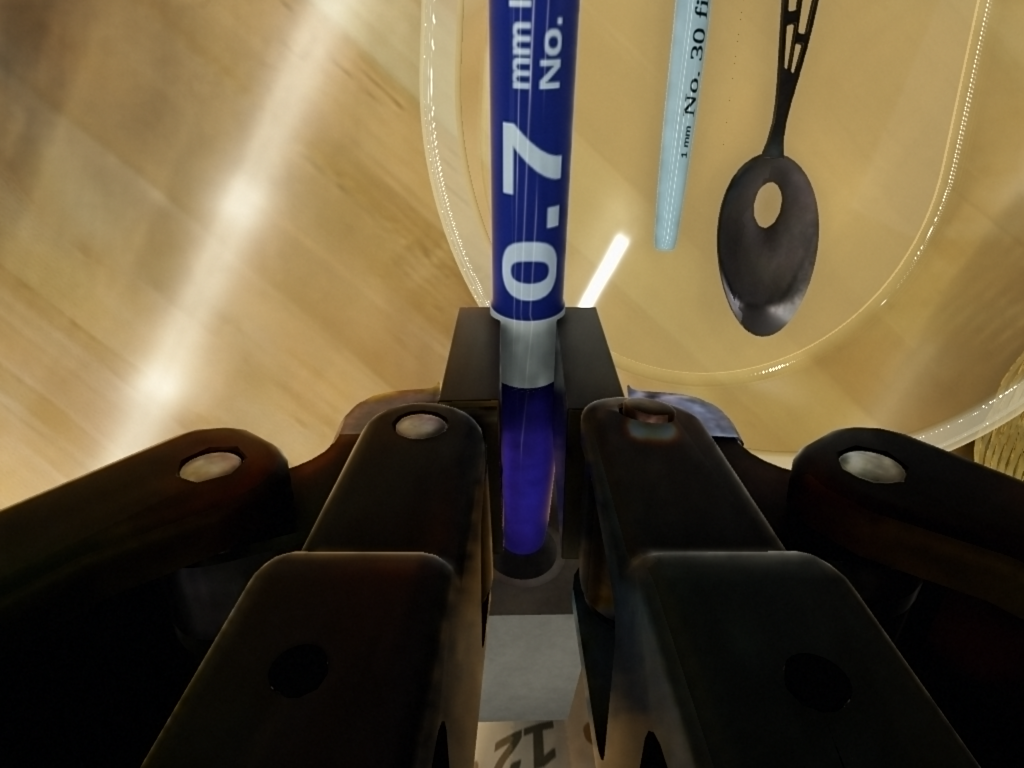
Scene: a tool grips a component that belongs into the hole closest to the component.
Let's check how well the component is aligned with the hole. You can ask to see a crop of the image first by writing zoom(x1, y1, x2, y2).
zoom(370, 370, 640, 640)
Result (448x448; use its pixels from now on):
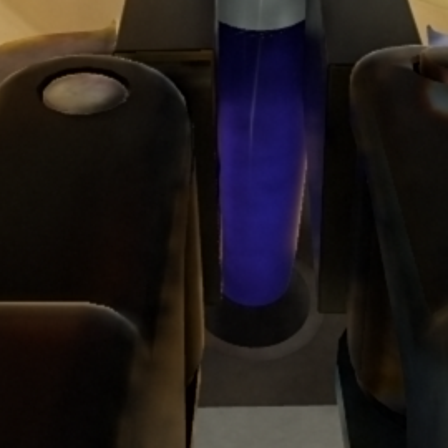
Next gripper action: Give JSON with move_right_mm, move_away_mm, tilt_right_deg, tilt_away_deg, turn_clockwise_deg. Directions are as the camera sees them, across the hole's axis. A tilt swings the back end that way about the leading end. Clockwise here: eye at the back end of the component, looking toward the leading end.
{"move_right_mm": -0.1, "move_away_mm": -0.7, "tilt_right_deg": 4, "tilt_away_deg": 0, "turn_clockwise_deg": 0}
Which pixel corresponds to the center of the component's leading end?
(253, 276)
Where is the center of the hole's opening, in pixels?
(250, 296)
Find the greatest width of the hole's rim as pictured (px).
120 px
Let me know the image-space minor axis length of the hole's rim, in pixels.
97 px
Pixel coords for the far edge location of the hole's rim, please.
(256, 250)
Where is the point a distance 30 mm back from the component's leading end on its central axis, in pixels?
(257, 99)
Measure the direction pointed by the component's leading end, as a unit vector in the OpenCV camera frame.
[0.00, 0.81, 0.58]
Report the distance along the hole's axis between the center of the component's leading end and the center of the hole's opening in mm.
3.2 mm
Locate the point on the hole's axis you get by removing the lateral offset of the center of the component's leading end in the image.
(252, 280)
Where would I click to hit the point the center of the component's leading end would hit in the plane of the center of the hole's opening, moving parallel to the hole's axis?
(251, 292)
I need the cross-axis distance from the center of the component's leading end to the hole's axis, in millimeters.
0.7 mm
